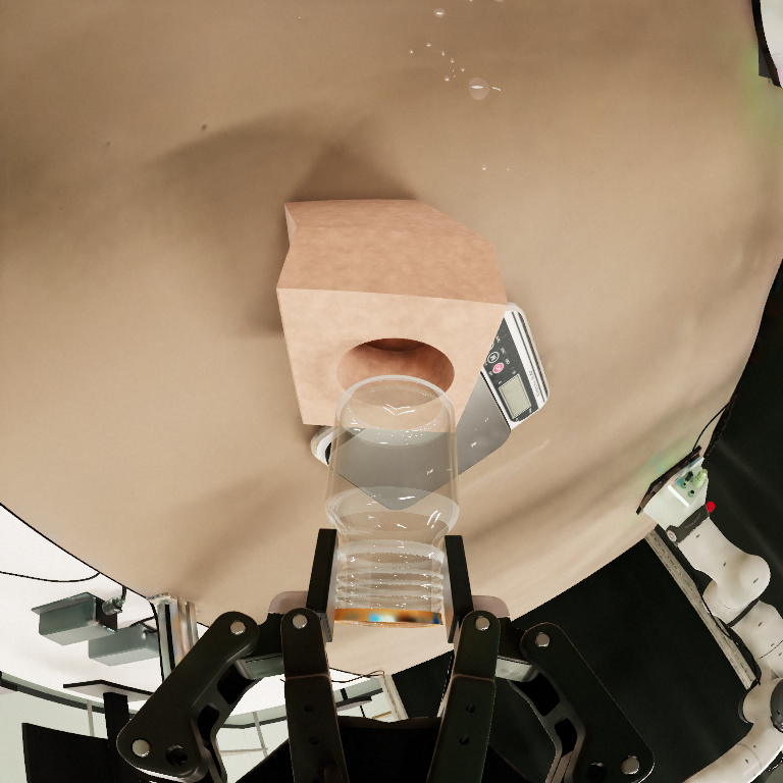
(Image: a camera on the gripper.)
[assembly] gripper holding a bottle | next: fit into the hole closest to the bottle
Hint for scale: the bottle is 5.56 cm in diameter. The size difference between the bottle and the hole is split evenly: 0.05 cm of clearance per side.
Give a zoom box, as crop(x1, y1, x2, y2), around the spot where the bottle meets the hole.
crop(200, 280, 600, 680)
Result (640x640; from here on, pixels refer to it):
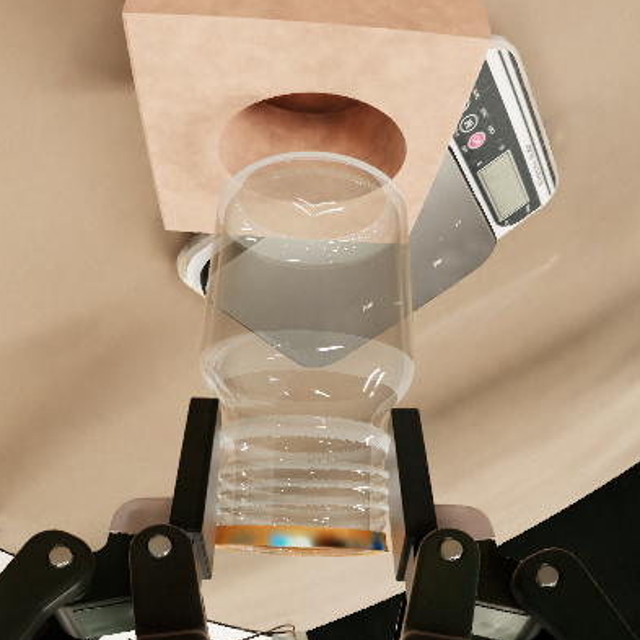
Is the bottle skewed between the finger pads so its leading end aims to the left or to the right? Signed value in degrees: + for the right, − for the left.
1
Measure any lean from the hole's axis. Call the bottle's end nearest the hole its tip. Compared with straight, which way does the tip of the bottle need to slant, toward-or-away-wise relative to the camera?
Toward the camera
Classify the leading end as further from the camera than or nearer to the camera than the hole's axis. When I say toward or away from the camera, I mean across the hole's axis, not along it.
further
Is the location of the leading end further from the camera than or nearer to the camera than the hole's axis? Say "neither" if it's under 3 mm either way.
further
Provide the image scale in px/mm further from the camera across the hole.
2.0
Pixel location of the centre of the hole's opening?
[312, 154]
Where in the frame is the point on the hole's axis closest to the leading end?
[311, 188]
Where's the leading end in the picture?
[312, 201]
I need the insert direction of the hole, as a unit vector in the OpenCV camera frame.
[0.02, -0.83, 0.55]
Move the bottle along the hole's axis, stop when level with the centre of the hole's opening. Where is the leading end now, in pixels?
[313, 168]
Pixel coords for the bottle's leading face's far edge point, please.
[311, 245]
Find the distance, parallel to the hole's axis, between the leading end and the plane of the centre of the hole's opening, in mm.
12.0 mm
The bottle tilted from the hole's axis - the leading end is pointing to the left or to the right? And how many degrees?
right, 1°
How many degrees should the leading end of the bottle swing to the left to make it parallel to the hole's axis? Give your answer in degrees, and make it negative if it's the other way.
1
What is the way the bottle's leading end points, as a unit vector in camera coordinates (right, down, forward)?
[0.04, -0.80, 0.59]
